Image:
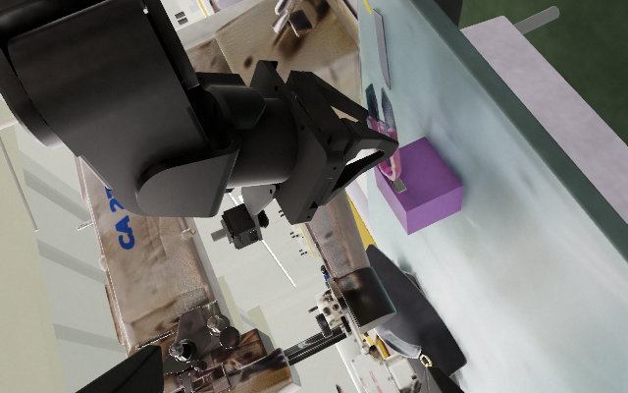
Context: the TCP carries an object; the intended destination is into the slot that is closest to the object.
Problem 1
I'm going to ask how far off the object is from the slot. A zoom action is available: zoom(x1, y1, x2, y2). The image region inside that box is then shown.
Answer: zoom(320, 80, 470, 230)
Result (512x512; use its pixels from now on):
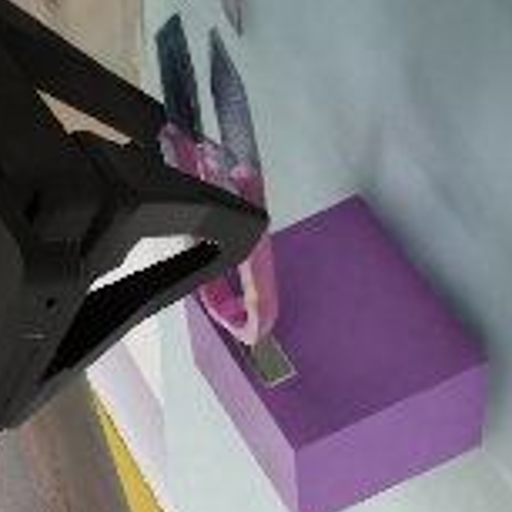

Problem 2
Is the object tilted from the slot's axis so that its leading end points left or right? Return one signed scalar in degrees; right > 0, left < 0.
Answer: +2

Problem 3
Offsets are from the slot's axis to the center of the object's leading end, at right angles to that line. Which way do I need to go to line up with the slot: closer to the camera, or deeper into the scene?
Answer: Deeper into the scene.

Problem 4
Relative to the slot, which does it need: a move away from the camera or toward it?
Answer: away

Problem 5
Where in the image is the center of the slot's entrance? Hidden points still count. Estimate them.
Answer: (254, 340)

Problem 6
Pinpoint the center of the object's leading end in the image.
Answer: (239, 324)

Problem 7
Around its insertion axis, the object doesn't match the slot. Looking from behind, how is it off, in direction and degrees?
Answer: Counter-clockwise by 16°

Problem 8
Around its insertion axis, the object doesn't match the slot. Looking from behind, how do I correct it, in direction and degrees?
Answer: Clockwise by 16°

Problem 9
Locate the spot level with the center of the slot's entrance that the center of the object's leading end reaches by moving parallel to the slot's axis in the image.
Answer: (242, 347)

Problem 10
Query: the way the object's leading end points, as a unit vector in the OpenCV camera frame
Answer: [0.23, 0.56, 0.80]

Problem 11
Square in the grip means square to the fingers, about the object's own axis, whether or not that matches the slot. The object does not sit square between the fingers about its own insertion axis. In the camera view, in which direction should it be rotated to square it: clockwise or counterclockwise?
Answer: Clockwise

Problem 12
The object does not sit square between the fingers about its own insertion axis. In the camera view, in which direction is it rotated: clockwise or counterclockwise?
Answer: Counterclockwise

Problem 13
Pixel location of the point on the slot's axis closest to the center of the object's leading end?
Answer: (251, 317)

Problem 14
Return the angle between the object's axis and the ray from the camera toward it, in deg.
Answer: 37

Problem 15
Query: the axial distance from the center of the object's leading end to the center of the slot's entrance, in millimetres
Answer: 10.4
